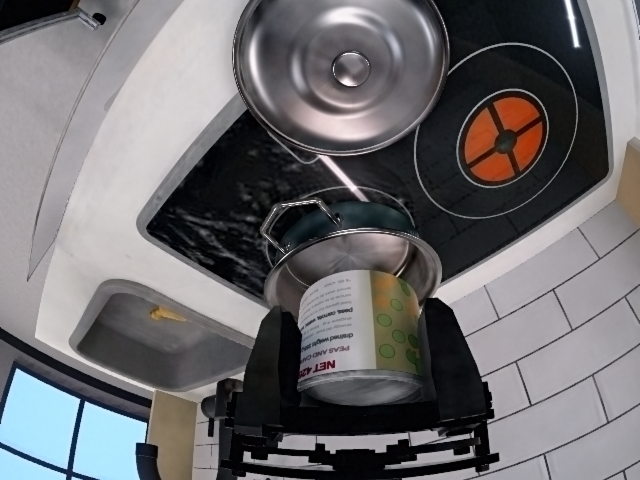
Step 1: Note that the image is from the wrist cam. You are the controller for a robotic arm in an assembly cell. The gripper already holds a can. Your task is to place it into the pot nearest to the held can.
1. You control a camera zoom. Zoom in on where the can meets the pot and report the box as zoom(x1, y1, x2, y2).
zoom(210, 170, 520, 480)
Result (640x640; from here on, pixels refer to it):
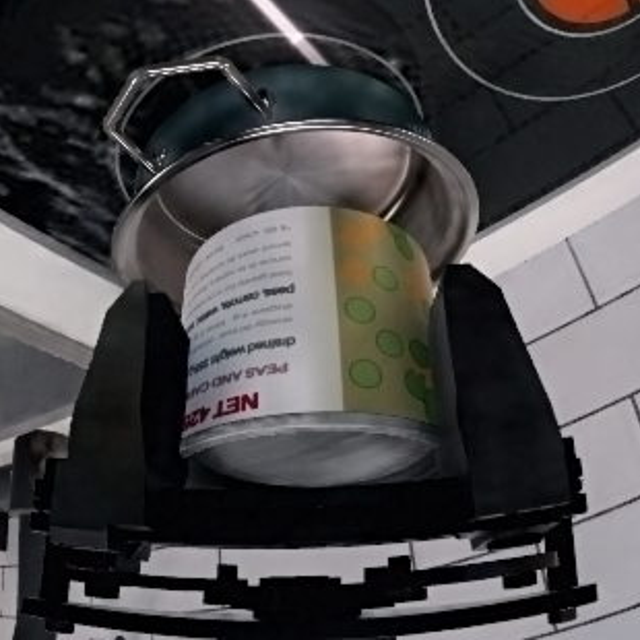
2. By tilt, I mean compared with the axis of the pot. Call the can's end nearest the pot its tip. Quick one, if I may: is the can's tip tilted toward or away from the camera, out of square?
Away
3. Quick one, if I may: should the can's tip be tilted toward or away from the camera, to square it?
Toward
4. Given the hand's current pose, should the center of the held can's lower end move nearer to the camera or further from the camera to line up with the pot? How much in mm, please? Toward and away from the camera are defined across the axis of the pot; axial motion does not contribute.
5.0 mm nearer
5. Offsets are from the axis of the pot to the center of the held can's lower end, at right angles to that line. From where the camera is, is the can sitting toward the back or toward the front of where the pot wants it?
back
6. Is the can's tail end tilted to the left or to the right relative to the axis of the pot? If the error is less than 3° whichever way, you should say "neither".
left
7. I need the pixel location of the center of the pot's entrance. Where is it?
(299, 259)
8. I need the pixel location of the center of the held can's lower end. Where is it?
(307, 289)
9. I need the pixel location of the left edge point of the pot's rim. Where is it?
(131, 285)
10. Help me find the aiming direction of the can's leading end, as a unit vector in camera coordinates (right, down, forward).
[0.05, -0.65, 0.76]
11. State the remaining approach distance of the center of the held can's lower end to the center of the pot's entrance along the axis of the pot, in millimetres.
6.6 mm
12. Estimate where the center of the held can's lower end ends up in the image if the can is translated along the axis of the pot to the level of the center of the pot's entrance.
(304, 269)
